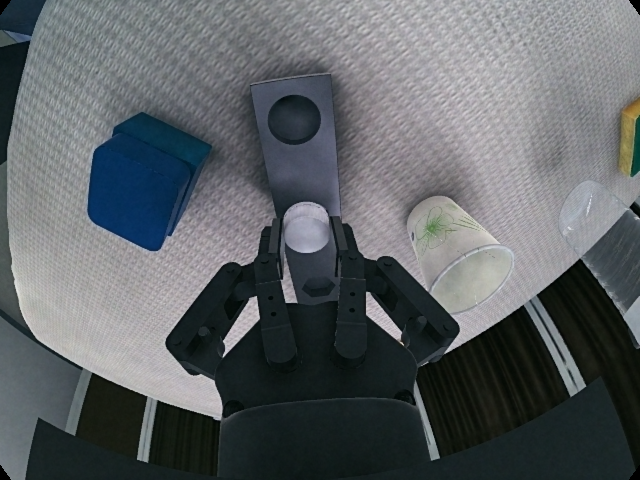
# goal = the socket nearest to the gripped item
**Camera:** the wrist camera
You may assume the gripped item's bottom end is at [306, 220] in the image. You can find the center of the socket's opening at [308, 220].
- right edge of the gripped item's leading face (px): [328, 219]
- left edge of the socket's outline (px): [287, 222]
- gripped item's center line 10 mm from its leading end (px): [306, 229]
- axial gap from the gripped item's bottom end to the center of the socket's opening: 9.5 mm
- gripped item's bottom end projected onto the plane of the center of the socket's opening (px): [305, 213]
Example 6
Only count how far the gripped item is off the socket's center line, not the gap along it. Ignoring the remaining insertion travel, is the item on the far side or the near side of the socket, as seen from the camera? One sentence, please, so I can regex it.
It is on the near side.
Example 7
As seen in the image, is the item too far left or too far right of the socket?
Too far left
